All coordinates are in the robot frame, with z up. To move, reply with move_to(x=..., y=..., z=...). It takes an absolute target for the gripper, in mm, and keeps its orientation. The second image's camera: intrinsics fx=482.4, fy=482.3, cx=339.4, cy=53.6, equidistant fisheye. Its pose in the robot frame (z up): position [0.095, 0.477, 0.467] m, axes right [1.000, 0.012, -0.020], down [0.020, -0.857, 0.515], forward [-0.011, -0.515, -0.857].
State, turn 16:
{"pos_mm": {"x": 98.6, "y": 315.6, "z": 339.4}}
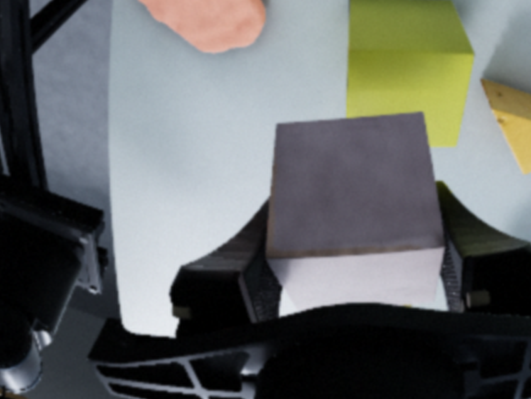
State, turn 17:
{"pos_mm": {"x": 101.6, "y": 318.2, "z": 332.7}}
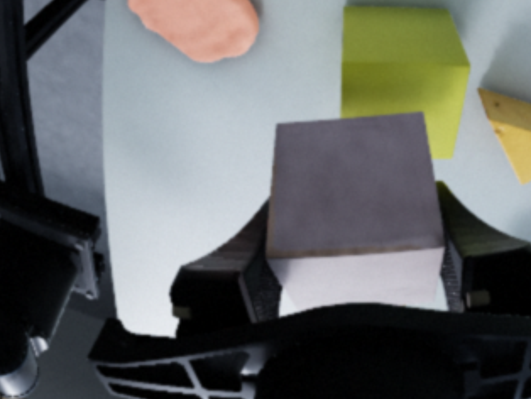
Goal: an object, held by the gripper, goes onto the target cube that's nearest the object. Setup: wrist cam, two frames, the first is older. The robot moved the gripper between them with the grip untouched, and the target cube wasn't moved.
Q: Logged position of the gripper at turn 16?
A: {"x": 98.6, "y": 315.6, "z": 339.4}

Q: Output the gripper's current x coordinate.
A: 101.6 mm

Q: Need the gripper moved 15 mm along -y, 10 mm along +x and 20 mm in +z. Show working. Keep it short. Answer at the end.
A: Now at {"x": 101.6, "y": 318.2, "z": 332.7}
Move by {"x": 10.0, "y": -15.0, "z": 20.0}
x: 101.6 + 10.0 = 111.6
y: 318.2 - 15.0 = 303.2
z: 332.7 + 20.0 = 352.7
Final answer: move_to(x=111.6, y=303.2, z=352.7)
